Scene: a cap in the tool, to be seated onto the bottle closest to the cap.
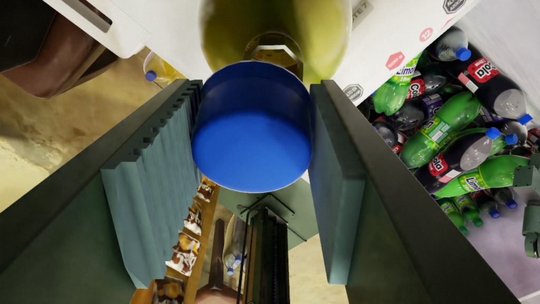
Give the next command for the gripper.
Tilt the cap's rear end 13.2° toward the viewer, pivoting on its leading end. Move the cap 4.4 mm to the right and 2.3 mm away from the viewer. Then guide it straight on.
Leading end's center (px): [255, 111]
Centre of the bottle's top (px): [271, 76]
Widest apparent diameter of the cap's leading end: 113 px
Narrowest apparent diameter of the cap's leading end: 89 px
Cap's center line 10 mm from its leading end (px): [253, 135]
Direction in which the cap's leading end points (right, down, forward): [0.02, -0.73, 0.69]
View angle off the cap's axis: 39.1°
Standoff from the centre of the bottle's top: 35.7 mm
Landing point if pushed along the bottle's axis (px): [260, 69]
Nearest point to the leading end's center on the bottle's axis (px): [269, 119]
